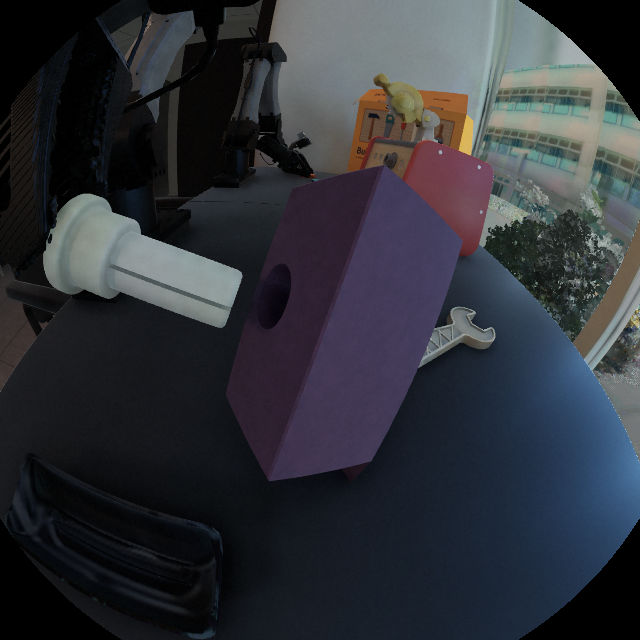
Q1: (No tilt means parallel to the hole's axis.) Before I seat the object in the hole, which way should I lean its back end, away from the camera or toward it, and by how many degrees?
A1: Toward the camera, by 15 degrees.
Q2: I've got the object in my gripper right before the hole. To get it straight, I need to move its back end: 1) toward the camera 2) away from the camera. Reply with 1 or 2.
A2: 1
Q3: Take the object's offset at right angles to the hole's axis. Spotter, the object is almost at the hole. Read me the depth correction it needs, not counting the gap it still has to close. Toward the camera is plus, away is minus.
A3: -9.9 mm
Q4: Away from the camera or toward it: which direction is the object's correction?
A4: Away from the camera.
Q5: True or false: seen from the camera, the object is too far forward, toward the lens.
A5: True
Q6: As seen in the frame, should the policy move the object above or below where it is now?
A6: Above
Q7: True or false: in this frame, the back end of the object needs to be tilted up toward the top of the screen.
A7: False
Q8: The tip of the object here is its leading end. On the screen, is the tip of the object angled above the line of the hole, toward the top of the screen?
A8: No
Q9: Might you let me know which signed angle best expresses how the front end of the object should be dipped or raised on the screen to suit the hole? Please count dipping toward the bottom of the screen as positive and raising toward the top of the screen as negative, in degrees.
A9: -5°
